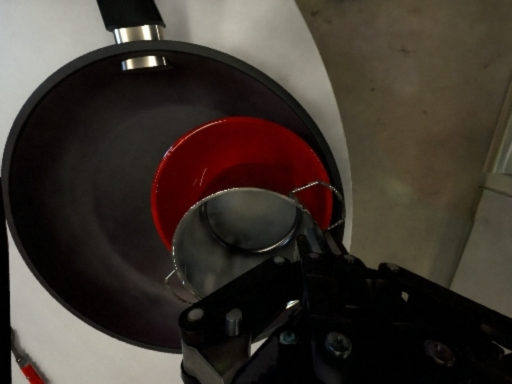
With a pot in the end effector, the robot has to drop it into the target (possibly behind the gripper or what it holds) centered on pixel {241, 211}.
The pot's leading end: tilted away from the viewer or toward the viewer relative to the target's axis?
toward
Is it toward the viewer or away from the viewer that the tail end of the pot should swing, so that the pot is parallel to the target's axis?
toward
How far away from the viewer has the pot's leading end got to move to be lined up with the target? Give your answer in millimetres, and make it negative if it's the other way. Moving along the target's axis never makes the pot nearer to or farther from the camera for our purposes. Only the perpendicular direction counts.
2
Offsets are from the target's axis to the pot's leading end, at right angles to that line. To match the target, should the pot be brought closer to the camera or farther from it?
Farther
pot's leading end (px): (251, 211)
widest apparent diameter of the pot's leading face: 98 px
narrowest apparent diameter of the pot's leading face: 88 px
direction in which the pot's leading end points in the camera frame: [0.01, -0.36, 0.93]
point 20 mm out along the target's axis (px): (239, 220)
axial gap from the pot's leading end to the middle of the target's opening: 4 mm
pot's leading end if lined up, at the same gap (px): (241, 212)
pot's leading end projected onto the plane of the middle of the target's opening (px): (251, 209)
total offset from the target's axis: 9 mm
